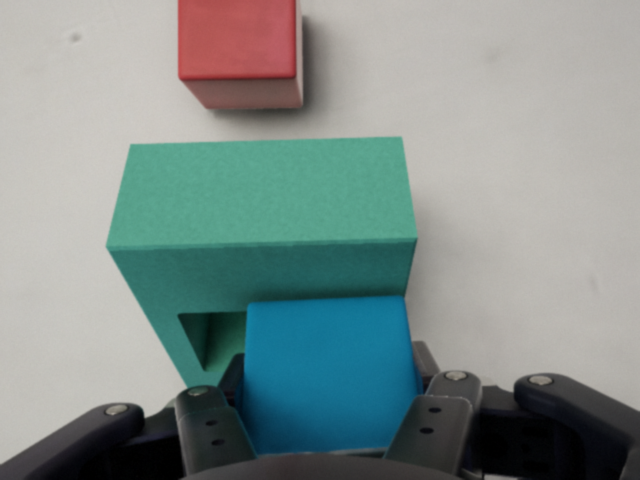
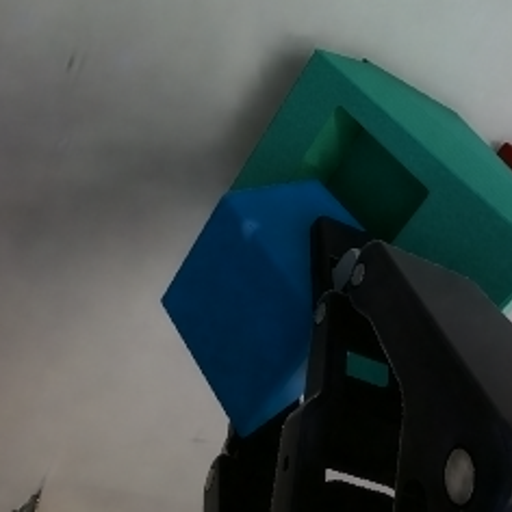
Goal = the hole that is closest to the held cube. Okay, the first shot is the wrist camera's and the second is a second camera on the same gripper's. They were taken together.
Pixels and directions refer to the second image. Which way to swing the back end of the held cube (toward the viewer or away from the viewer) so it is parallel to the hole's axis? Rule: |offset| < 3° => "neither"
neither
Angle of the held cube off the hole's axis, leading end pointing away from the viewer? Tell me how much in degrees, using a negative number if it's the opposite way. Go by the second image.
1.4
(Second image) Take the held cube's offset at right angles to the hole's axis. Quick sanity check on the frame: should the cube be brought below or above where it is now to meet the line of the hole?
Above
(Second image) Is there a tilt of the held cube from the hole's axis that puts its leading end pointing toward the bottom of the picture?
No
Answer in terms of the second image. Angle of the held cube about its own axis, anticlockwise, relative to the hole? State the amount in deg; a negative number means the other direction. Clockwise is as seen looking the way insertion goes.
0.6
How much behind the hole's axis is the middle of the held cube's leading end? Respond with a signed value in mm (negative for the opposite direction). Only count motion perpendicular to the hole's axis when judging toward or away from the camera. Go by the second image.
12.9
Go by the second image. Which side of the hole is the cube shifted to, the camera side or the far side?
The far side, 12.9 mm.
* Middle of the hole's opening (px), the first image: (259, 343)
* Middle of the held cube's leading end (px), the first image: (327, 335)
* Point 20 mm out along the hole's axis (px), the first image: (257, 395)
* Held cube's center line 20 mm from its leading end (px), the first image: (330, 389)
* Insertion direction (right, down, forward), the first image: [-0.02, -0.81, 0.58]
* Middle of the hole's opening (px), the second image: (345, 194)
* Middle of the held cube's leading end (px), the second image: (326, 270)
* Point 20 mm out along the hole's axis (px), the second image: (312, 198)
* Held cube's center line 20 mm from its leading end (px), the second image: (293, 284)
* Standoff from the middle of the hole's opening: 4.2 mm
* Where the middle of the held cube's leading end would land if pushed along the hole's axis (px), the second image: (333, 268)
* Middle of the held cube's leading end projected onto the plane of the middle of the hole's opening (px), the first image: (326, 324)
